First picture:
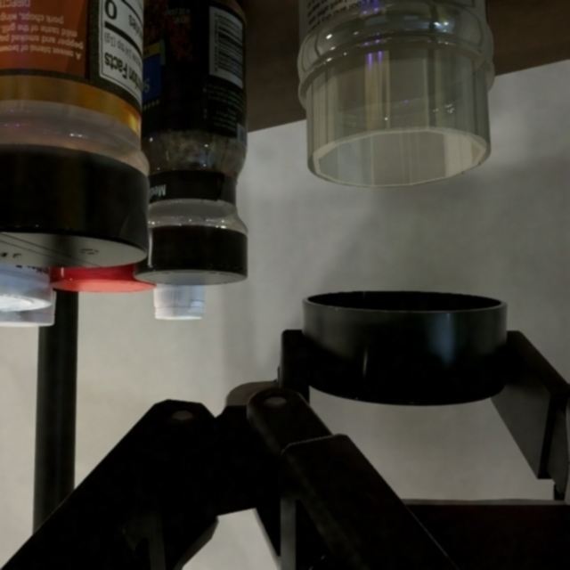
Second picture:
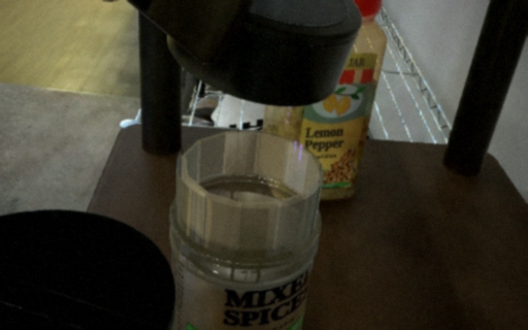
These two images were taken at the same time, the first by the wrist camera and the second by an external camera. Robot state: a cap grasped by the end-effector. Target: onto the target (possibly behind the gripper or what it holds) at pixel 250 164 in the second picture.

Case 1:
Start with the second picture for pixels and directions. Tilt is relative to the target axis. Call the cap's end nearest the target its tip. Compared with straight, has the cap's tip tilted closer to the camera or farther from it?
Farther from the camera.

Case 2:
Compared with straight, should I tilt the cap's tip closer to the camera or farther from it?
Closer to the camera.

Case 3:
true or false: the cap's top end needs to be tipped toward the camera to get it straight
false

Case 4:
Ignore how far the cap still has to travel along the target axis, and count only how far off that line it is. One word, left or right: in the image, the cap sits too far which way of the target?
left

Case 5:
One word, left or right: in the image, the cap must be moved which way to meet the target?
right

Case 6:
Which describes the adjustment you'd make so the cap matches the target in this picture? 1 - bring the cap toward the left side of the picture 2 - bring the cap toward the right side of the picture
2

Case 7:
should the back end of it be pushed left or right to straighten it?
left

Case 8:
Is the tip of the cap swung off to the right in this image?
No.
